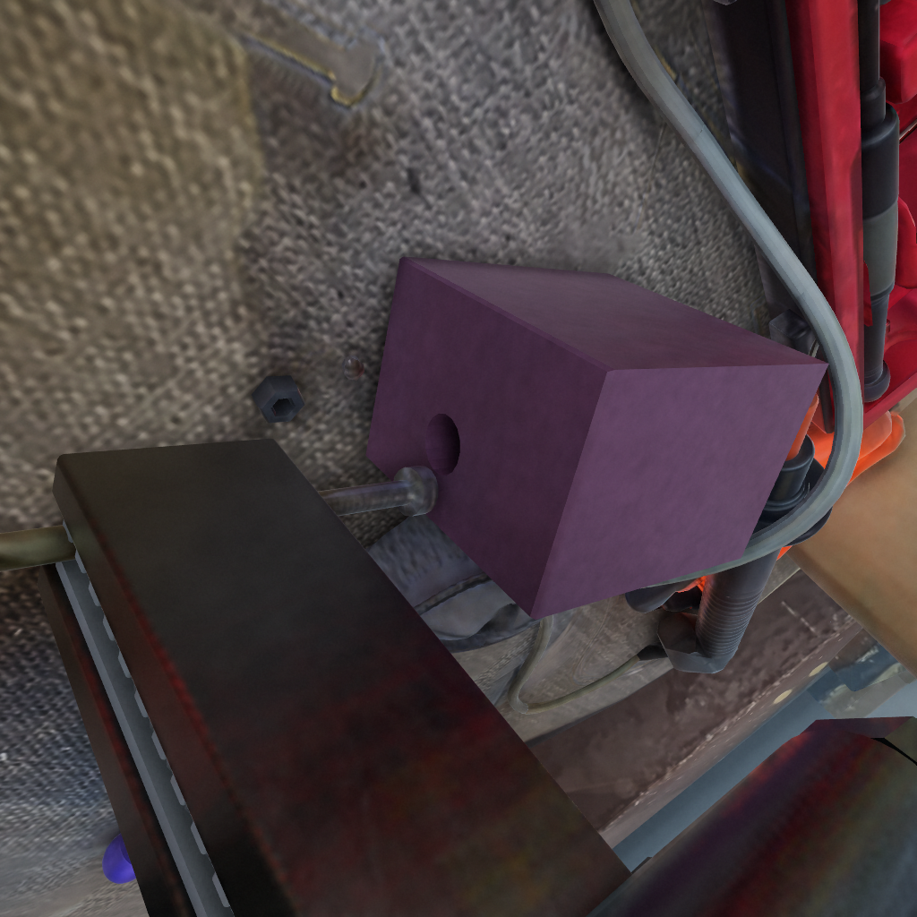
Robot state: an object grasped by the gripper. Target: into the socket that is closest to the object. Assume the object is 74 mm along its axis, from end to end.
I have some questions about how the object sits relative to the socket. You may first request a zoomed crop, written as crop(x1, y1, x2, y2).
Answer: crop(300, 390, 550, 640)
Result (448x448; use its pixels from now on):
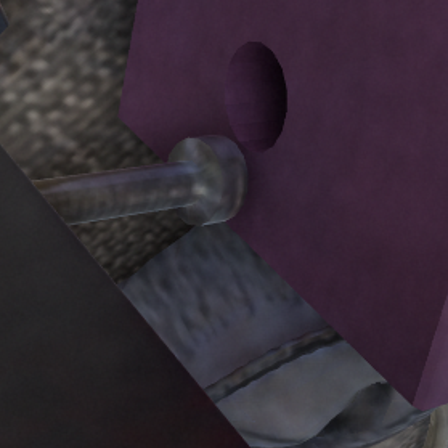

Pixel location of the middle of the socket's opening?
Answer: (255, 97)

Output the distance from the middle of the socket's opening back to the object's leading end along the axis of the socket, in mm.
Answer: 0.6 mm

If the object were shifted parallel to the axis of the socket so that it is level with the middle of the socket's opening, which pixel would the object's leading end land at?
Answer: (233, 176)

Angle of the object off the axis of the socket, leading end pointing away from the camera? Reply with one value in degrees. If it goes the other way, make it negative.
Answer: +8

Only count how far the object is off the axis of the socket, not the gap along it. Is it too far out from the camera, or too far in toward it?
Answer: Too far out from the camera, 4.5 mm.
